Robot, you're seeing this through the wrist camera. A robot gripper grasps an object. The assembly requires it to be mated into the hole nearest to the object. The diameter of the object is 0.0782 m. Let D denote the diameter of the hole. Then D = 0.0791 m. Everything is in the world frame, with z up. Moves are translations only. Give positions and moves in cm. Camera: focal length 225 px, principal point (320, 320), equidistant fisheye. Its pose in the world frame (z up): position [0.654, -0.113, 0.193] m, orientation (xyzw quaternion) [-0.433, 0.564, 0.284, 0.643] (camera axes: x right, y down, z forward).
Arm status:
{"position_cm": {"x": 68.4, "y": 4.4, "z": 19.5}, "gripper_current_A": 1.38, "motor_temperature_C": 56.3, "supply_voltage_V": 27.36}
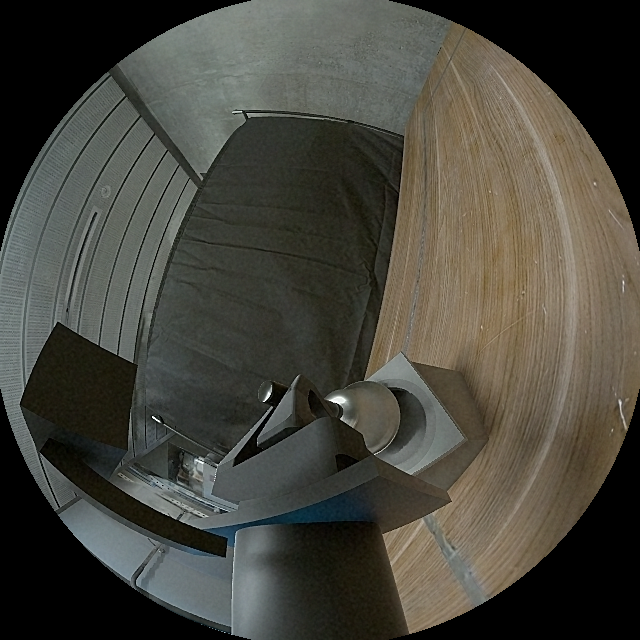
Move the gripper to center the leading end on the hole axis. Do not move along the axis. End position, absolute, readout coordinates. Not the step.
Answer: {"x": 67.9, "y": 2.7, "z": 17.9}
